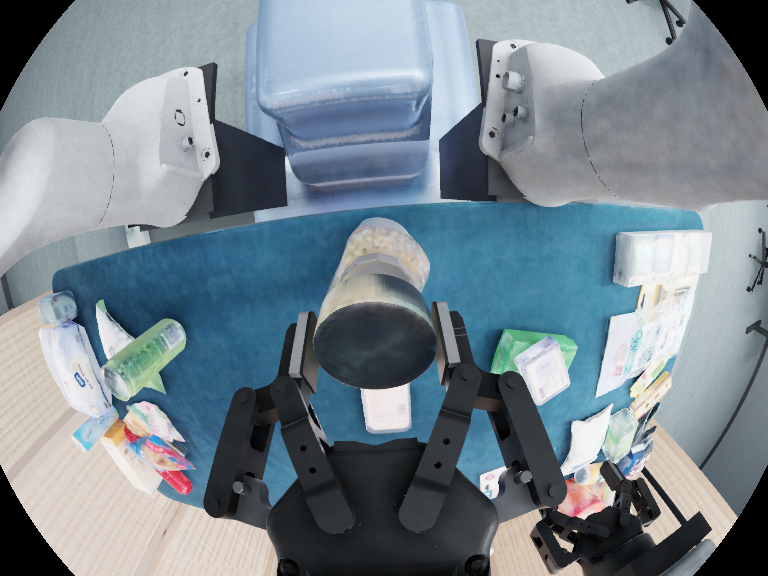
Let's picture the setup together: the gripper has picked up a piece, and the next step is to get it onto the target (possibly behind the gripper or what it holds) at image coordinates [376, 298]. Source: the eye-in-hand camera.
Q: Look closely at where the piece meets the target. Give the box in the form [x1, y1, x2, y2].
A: [270, 190, 480, 400]
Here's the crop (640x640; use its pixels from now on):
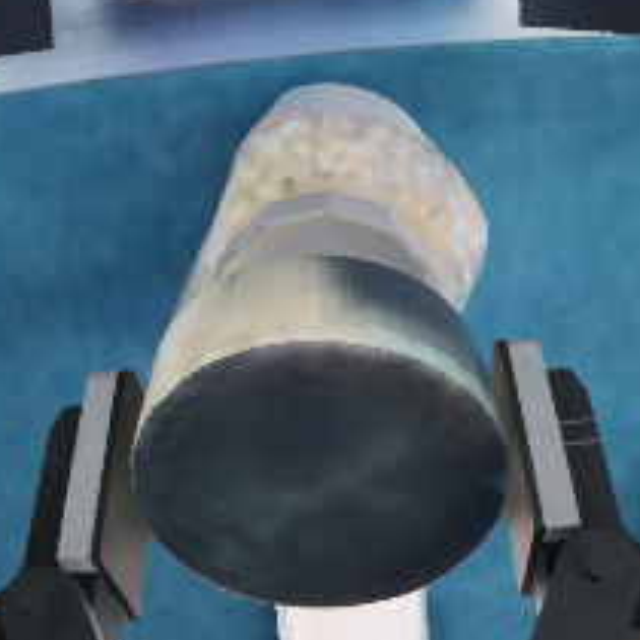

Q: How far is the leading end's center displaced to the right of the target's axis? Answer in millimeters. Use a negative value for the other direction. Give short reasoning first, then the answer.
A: Leading end at (319, 400), target at (324, 330)
Gap along the axis ≈ 38.4 mm
Pushed straight on, it lands at (322, 328)
Its miss has a component of 1.9 px to the left
Scale that way ≈ 4.53 px/mm
Offset = 1.9 / 4.53 = 0.4 mm
=> -0.4

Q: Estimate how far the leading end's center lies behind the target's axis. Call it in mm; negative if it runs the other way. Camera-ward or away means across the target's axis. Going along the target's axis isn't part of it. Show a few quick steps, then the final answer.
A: Leading end at (319, 400), target at (324, 330)
Gap along the axis ≈ 38.4 mm
Pushed straight on, it lands at (322, 328)
Its miss has a component of 2.3 px toward the viewer
Scale that way ≈ 4.26 px/mm
Offset = 2.3 / 4.26 = 0.5 mm
=> -0.5

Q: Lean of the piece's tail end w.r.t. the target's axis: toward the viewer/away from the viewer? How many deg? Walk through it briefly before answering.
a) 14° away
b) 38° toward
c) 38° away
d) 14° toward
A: Leading end at (319, 400)
20 mm back along its center line: (320, 477)
If it were straight, that would be at (317, 452)
The difference has a component of 26.7 px away from the viewer
At about 5.41 px/mm, that's 26.7 / 5.41 = 4.9 mm
Its tail end leans asin(4.9 / 20) = 14° that way, so its leading end points toward the viewer
=> a
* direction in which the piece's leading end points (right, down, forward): [-0.03, -0.54, 0.84]
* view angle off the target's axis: 20°
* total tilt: 14°
